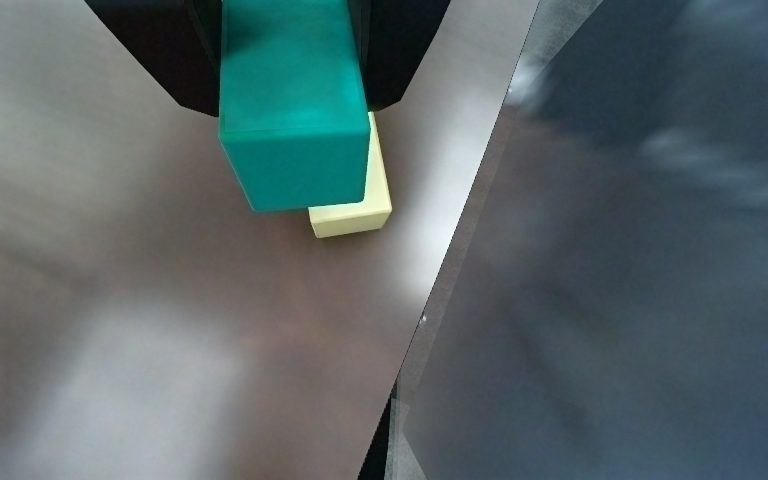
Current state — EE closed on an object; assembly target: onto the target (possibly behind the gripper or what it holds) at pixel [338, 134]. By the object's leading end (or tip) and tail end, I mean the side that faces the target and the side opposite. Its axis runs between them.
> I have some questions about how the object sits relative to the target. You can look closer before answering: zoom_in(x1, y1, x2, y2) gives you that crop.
zoom_in(90, 0, 470, 380)
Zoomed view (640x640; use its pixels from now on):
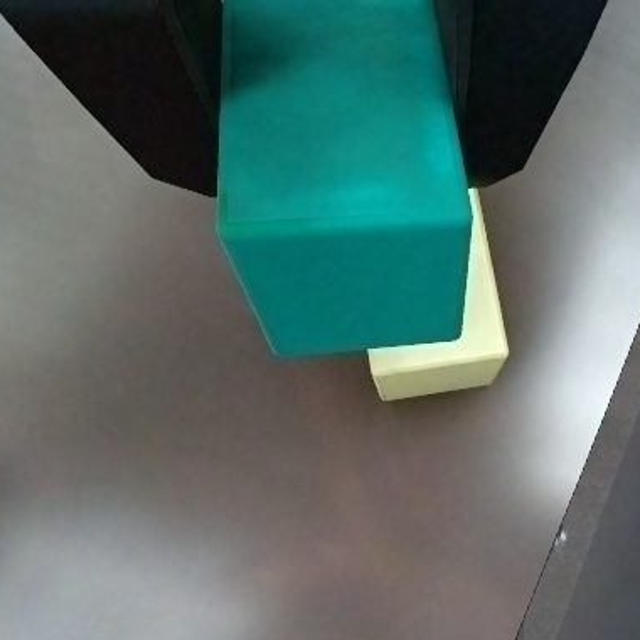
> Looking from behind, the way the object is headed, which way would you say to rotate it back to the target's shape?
Counterclockwise.
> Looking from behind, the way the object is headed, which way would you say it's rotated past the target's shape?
Clockwise.
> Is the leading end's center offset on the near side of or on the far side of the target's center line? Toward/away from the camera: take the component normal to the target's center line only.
Near side
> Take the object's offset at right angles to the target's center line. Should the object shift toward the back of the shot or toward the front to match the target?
Toward the back
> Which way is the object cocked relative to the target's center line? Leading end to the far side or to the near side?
Near side
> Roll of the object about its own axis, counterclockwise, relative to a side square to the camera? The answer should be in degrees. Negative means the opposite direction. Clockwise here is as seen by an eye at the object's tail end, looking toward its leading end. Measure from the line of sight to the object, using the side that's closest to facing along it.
-3
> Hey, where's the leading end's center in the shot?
[357, 201]
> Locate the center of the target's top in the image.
[417, 227]
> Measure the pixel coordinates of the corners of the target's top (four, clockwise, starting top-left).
[327, 101], [460, 91], [511, 357], [370, 378]
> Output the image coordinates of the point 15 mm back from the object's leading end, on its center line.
[346, 131]
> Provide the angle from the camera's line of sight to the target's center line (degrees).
26
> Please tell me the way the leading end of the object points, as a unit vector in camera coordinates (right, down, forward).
[-0.09, 0.42, 0.90]
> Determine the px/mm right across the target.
4.8
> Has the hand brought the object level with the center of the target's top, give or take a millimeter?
No
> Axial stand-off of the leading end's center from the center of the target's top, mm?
19.6 mm
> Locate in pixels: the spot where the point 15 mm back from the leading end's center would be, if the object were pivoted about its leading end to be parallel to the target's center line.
[347, 152]
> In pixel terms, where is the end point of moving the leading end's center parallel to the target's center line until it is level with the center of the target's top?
[366, 249]
